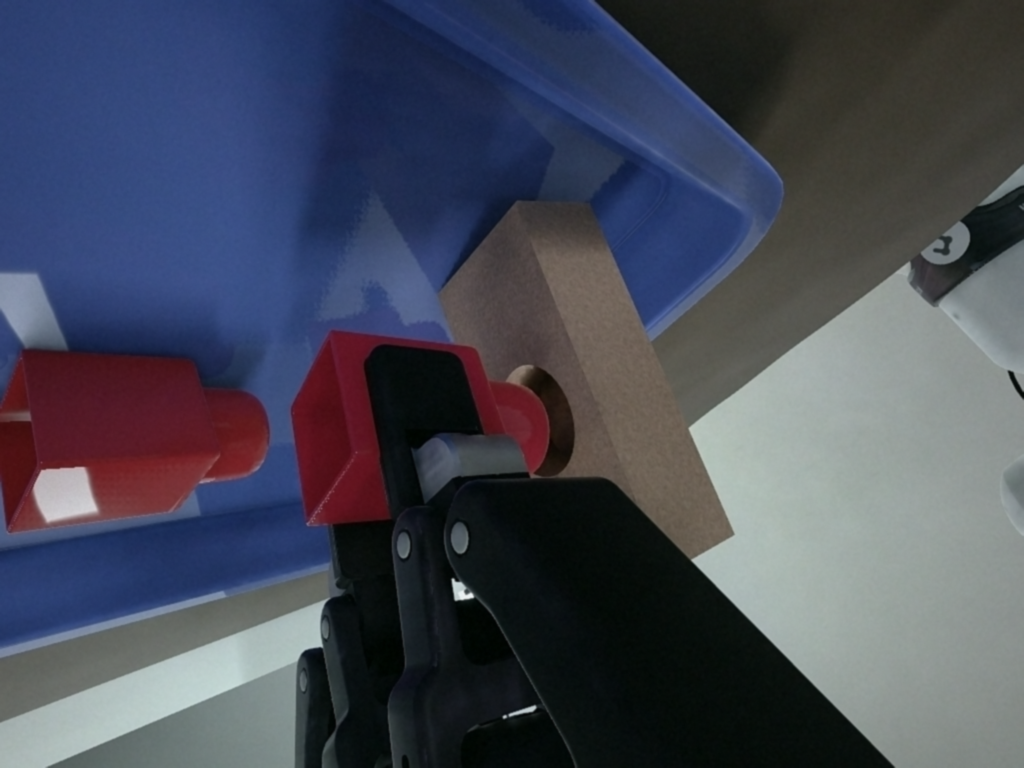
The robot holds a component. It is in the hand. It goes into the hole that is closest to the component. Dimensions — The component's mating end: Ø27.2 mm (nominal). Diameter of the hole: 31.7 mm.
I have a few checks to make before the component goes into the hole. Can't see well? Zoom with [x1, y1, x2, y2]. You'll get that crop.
[290, 260, 700, 670]
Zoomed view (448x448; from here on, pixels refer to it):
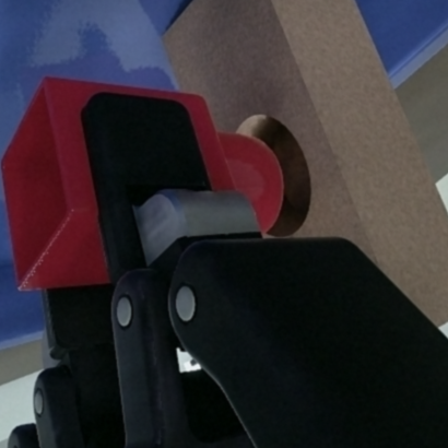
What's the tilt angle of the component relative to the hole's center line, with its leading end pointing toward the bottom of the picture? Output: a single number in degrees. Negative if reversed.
12.8
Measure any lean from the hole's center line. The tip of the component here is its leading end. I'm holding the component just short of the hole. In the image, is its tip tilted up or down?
Down
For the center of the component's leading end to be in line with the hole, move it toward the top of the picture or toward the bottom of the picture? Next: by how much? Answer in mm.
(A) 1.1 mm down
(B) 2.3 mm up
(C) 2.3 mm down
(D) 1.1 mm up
B
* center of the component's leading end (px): [257, 188]
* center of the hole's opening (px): [267, 176]
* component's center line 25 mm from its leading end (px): [170, 187]
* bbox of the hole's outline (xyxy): [230, 114, 310, 237]
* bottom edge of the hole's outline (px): [284, 237]
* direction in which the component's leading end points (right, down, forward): [0.80, 0.06, 0.60]
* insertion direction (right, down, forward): [0.79, -0.16, 0.60]
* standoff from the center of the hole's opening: 4.1 mm
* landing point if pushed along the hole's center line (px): [269, 185]
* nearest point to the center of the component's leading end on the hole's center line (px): [255, 179]
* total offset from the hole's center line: 2.3 mm
